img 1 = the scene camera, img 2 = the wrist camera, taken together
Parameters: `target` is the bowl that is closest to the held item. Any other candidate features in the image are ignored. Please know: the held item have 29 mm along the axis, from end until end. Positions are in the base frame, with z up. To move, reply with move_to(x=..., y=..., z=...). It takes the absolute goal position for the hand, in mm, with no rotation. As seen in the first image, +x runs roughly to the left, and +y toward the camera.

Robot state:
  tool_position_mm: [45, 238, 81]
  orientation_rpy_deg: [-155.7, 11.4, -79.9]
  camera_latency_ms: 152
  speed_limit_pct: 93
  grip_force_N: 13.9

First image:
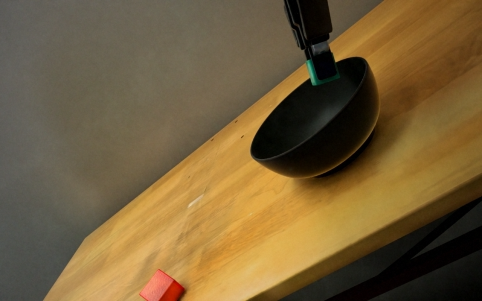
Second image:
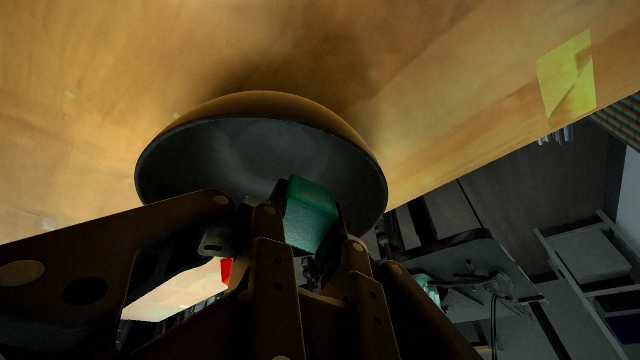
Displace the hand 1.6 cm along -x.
move_to(x=29, y=238, z=81)

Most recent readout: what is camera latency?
152 ms
